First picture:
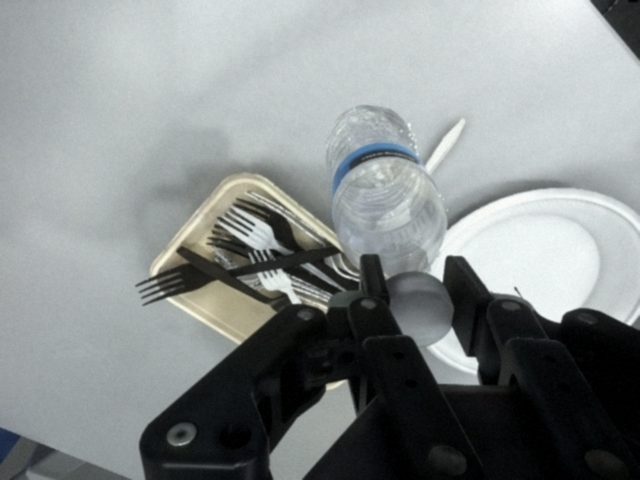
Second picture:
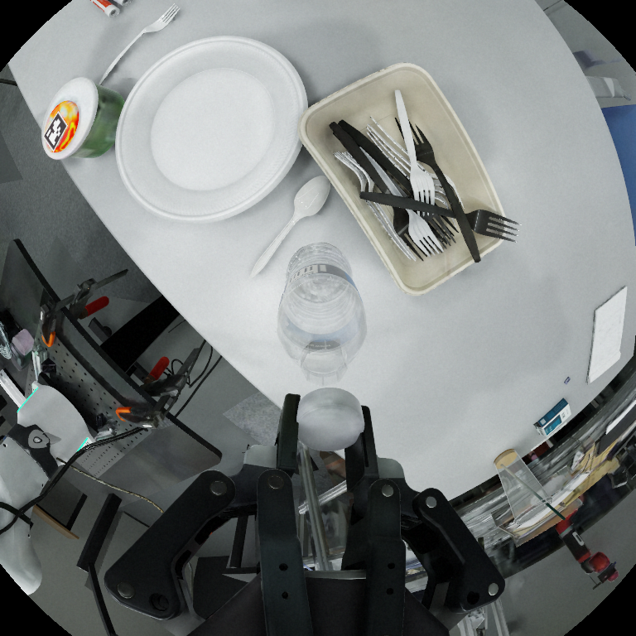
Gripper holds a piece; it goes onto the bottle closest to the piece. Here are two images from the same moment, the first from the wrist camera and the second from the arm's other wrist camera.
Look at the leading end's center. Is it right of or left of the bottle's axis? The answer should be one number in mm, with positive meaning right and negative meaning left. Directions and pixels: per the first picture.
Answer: -0.6
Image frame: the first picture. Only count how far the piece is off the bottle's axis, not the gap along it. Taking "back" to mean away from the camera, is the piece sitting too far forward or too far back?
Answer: too far forward
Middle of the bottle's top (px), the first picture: [403, 275]
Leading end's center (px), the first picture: [409, 300]
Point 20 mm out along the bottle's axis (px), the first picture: [411, 303]
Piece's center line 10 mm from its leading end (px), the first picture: [414, 317]
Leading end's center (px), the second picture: [328, 411]
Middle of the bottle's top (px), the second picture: [324, 368]
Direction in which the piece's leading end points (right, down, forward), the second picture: [-0.01, -0.40, 0.91]
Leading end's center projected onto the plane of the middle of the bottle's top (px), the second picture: [326, 377]
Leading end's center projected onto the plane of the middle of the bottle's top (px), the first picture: [399, 264]
